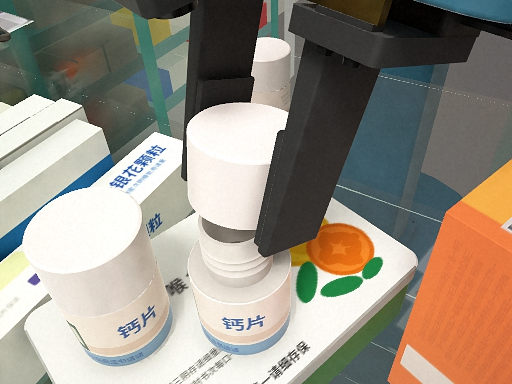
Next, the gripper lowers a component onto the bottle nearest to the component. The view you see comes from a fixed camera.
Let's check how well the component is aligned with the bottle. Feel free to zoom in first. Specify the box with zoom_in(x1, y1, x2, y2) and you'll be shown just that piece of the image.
zoom_in(100, 100, 310, 310)
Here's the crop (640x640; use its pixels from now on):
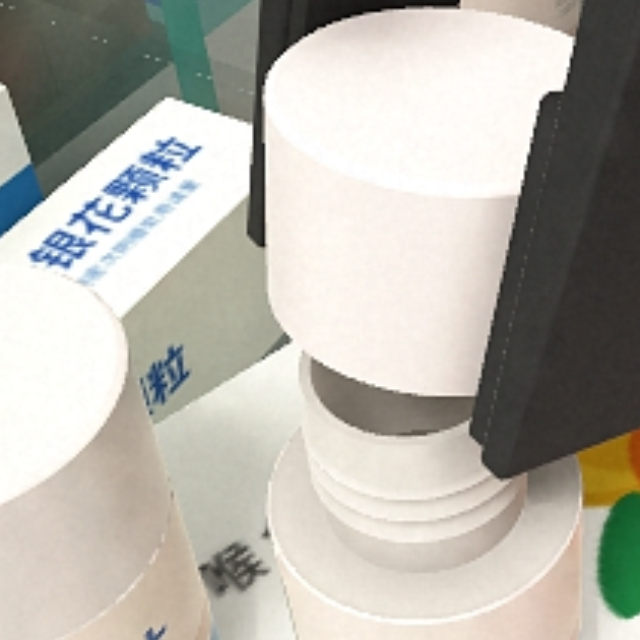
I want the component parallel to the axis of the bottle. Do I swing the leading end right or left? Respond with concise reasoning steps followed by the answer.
Leading end at (439, 285)
20 mm back along its center line: (450, 139)
If it were straight, that would be at (428, 151)
The difference has a component of 23.3 px right
At about 9.16 px/mm, that's 23.3 / 9.16 = 2.5 mm
Its back end leans asin(2.5 / 20) = 7° that way, so its leading end points left
Answer: right
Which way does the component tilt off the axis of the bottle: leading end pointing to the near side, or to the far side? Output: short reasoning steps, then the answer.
Leading end at (439, 285)
20 mm back along its center line: (450, 139)
If it were straight, that would be at (428, 151)
The difference has a component of 11.9 px to the far side
At about 5.6 px/mm, that's 11.9 / 5.6 = 2.1 mm
Its back end leans asin(2.1 / 20) = 6° that way, so its leading end points to the near side
Answer: near side
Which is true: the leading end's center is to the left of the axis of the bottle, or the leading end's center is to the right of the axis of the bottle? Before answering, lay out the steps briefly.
Leading end at (439, 285), bottle at (410, 359)
Gap along the axis ≈ 3.8 mm
Pushed straight on, it lands at (441, 308)
Its miss has a component of 35.8 px right
Scale that way ≈ 8.48 px/mm
Offset = 35.8 / 8.48 = 4.2 mm
Answer: right
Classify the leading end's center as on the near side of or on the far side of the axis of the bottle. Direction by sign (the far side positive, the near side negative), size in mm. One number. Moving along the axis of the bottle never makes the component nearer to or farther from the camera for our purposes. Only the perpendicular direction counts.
7.9
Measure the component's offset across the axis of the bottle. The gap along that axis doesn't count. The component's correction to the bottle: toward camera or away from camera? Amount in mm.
Toward camera, 7.9 mm.
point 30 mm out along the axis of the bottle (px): (388, 154)
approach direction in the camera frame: [0.04, 0.73, 0.68]
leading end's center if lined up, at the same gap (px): (408, 336)
